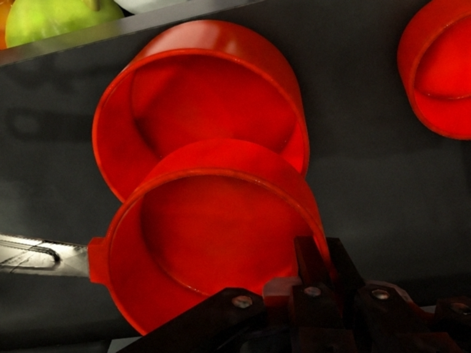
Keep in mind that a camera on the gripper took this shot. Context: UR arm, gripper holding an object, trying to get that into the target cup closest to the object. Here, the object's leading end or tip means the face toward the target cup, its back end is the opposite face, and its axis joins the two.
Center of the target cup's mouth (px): [199, 155]
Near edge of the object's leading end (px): [247, 140]
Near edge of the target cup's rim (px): [218, 57]
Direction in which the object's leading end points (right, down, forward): [0.09, -0.38, 0.92]
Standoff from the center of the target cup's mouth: 23.1 mm
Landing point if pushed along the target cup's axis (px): [232, 190]
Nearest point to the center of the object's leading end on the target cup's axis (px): [189, 187]
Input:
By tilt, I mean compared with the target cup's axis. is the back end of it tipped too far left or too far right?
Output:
left
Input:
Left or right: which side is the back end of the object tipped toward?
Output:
Left
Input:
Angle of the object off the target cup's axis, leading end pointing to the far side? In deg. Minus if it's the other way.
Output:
10
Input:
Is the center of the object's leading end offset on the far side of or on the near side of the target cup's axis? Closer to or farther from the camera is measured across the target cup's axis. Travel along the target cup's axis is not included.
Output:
Far side
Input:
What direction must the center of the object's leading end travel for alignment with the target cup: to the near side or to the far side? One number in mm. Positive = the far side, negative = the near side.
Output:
-13.4
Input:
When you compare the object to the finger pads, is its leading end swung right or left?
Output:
Right
